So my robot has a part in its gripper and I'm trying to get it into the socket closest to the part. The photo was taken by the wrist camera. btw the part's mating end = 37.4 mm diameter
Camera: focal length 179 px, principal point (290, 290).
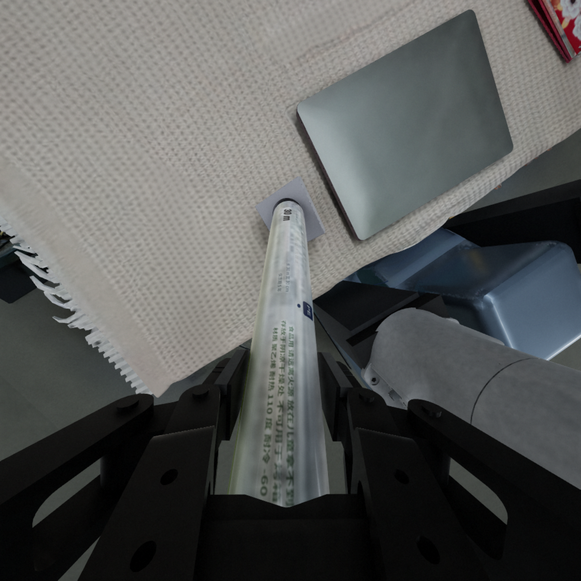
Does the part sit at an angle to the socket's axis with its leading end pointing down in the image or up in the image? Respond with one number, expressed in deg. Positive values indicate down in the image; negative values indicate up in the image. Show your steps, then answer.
Leading end at (288, 216)
50 mm back along its center line: (287, 239)
If it were straight, that would be at (278, 224)
The difference has a component of 14.9 px down in the image
At about 1.02 px/mm, that's 14.9 / 1.02 = 14.6 mm
Its rear end leans asin(14.6 / 50) = 17° that way, so its leading end points up in the image
So: -17
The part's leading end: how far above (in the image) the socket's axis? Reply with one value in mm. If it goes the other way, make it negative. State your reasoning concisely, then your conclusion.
Leading end at (288, 216), socket at (287, 215)
Gap along the axis ≈ 6.0 mm
Pushed straight in, it lands at (289, 215)
Its miss has a component of 0.1 px down in the image
Scale that way ≈ 0.87 px/mm
Offset = 0.1 / 0.87 = 0.1 mm
So: -0.1
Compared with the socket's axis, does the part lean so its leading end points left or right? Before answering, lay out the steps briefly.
Leading end at (288, 216)
50 mm back along its center line: (287, 239)
If it were straight, that would be at (278, 224)
The difference has a component of 8.7 px right
At about 0.98 px/mm, that's 8.7 / 0.98 = 8.9 mm
Its rear end leans asin(8.9 / 50) = 10° that way, so its leading end points left
So: left
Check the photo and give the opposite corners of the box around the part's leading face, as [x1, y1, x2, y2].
[273, 200, 303, 230]
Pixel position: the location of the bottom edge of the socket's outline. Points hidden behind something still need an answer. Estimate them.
(287, 231)
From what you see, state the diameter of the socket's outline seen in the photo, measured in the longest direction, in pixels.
33
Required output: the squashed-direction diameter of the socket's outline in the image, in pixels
30
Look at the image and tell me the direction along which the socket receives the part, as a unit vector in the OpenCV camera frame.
[0.20, -0.51, 0.84]
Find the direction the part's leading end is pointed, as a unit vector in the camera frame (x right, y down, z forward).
[0.01, -0.75, 0.66]
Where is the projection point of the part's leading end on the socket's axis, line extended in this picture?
(286, 216)
